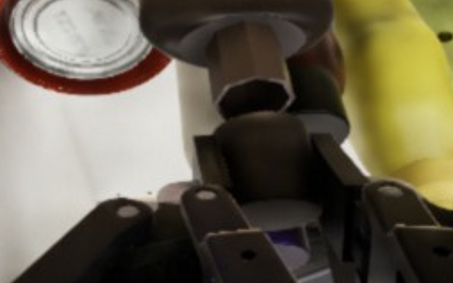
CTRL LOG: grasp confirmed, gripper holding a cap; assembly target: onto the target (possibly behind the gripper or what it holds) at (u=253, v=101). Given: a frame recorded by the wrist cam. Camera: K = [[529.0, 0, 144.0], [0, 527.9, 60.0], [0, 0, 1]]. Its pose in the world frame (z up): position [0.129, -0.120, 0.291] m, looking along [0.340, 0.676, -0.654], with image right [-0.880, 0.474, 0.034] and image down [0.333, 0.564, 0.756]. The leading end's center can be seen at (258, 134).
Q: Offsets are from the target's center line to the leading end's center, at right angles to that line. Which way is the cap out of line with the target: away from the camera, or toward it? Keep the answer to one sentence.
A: It is out of line away from the camera.

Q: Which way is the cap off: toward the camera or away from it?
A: Away from the camera, 9.6 mm.

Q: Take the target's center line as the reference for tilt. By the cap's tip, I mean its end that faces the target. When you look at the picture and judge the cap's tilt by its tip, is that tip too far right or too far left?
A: The tip is too far right.

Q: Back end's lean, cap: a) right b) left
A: b

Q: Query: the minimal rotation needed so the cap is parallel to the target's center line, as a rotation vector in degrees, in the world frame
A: [4, -4, 0]

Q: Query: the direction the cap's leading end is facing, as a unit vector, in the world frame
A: [-0.07, -0.07, -0.99]

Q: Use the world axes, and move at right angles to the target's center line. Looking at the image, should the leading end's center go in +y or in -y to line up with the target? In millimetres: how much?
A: -y, 9.2 mm

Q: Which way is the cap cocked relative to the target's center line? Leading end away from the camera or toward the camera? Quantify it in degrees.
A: toward, 5 degrees

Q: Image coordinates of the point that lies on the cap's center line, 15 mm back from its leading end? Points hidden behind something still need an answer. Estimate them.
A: (265, 179)

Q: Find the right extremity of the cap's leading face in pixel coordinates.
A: (308, 128)

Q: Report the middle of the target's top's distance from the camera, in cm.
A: 16.8 cm

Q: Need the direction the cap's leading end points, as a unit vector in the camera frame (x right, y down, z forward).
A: [-0.01, -0.82, 0.58]

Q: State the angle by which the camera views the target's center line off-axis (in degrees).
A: 55 degrees

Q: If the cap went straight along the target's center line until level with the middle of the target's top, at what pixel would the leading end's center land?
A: (255, 118)
